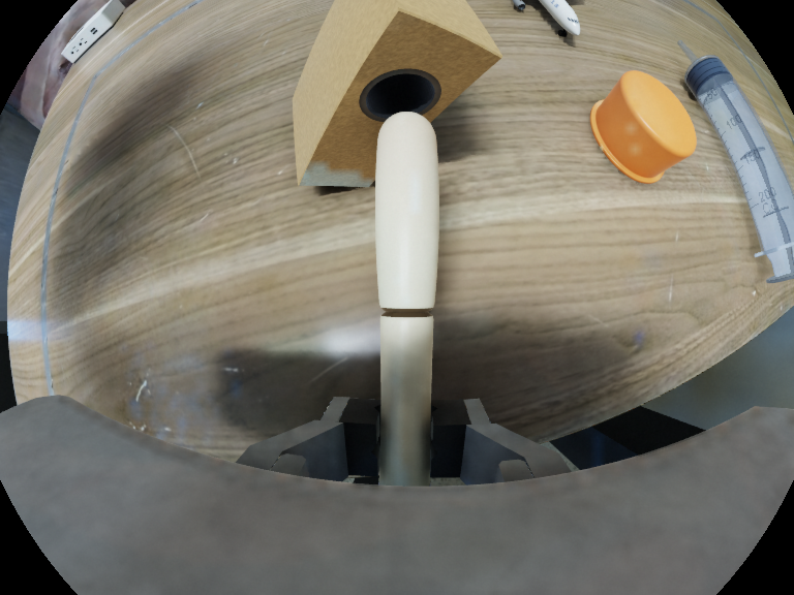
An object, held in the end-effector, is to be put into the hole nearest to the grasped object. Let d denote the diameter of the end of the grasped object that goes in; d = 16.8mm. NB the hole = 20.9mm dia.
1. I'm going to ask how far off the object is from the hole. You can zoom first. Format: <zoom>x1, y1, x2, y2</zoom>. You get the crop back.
<zoom>240, 20, 620, 400</zoom>
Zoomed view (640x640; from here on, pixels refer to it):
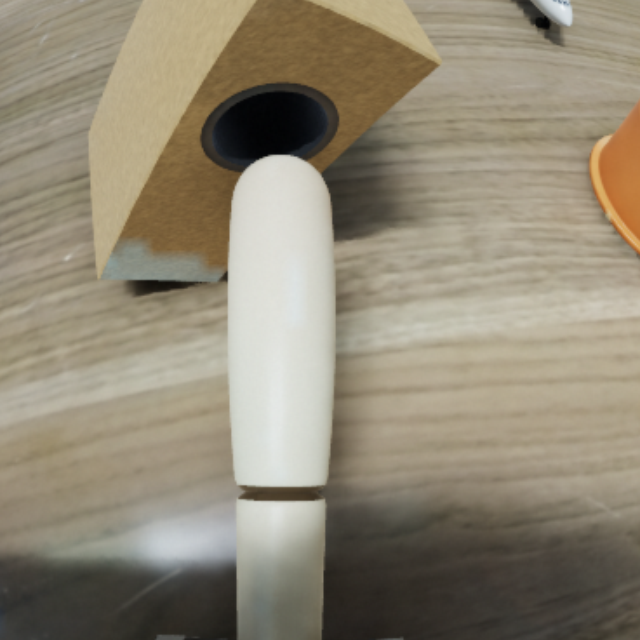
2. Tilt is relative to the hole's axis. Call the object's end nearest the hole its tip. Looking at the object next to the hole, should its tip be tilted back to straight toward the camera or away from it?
Its tip should be tilted back away from the camera.
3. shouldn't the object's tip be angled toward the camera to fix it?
no
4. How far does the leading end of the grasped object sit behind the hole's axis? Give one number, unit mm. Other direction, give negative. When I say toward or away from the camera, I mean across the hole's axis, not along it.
0.3
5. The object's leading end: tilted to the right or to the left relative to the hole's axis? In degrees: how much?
right, 12 degrees
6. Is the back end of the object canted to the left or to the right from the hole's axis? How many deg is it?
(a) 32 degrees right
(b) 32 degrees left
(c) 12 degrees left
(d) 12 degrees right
c
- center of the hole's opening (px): [270, 131]
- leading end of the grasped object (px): [280, 163]
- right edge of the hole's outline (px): [327, 118]
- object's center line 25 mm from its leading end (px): [281, 295]
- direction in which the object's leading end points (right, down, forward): [0.01, -1.00, -0.01]
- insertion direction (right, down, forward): [-0.19, -0.98, 0.08]
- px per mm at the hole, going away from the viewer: 3.5
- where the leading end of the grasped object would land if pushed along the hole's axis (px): [272, 132]
